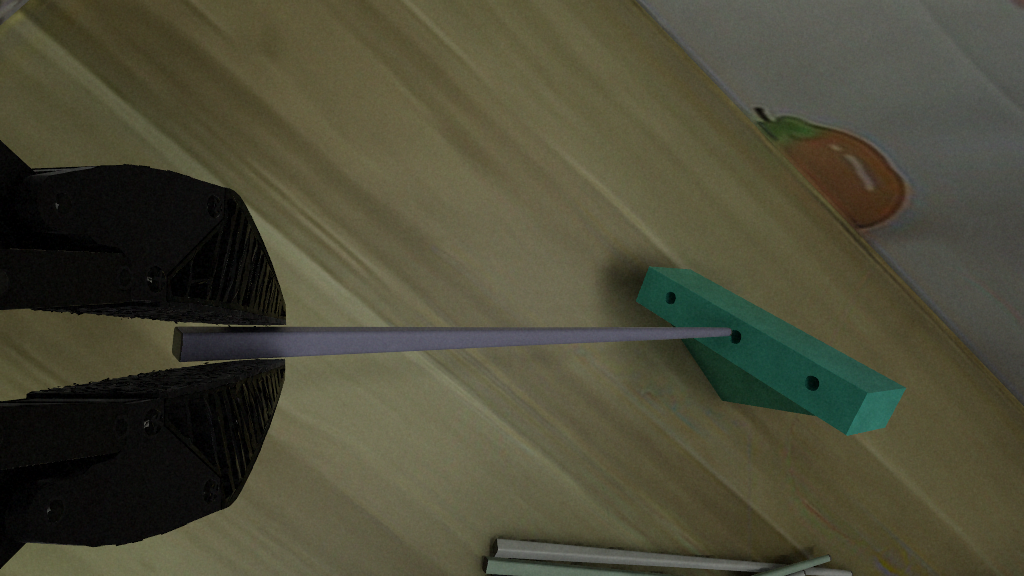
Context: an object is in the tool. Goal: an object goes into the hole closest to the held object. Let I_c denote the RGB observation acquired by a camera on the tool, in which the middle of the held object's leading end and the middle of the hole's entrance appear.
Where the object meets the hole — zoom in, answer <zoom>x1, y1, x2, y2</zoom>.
<zoom>680, 270, 780, 370</zoom>
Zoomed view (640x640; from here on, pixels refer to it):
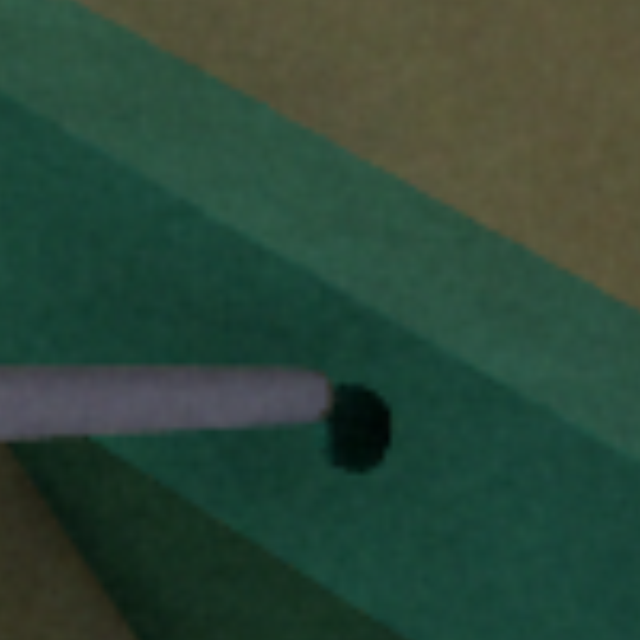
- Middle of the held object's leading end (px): (312, 395)
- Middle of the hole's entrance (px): (352, 428)
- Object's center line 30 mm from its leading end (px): (63, 401)
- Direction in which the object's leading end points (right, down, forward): [0.76, 0.03, 0.64]
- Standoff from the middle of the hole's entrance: 7.7 mm
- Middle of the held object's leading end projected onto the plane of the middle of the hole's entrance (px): (372, 394)

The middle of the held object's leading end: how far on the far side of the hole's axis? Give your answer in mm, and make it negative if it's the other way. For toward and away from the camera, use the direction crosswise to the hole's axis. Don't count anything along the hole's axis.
-1.8

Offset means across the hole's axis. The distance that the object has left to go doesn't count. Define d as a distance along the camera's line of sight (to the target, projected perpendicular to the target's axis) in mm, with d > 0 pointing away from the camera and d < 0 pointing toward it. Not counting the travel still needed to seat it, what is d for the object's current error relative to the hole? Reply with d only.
-1.8
